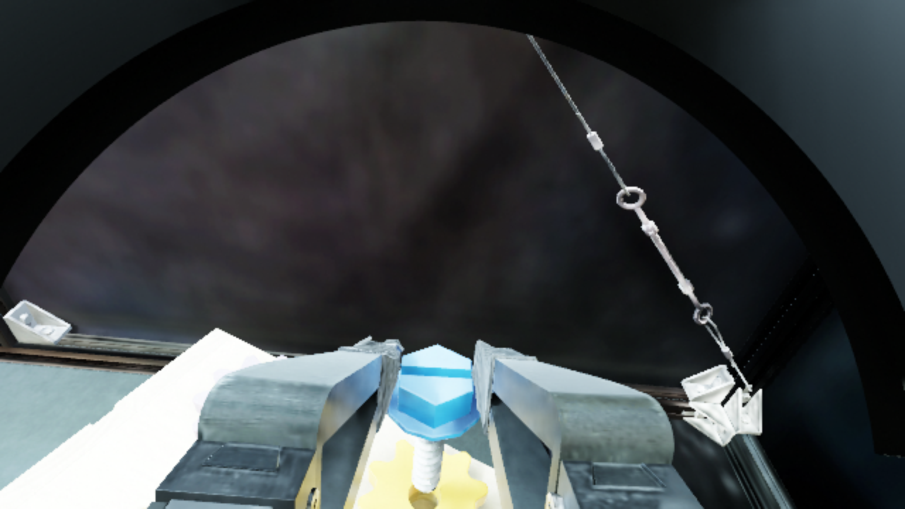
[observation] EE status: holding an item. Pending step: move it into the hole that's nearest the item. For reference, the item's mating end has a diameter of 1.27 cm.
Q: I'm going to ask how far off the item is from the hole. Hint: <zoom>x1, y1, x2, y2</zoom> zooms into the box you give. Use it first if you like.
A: <zoom>360, 359, 510, 509</zoom>
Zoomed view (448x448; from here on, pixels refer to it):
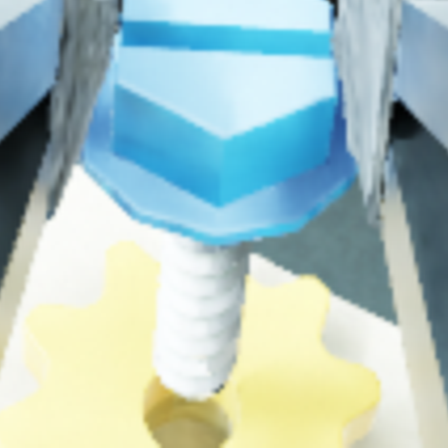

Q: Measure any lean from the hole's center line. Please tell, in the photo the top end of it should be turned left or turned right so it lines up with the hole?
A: right

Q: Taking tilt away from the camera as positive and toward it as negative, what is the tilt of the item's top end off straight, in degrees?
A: +5°
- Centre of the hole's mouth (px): (191, 406)
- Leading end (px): (196, 359)
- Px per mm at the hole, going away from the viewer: 7.4
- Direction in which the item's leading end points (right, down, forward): [-0.09, 0.86, 0.51]
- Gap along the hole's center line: 12.5 mm
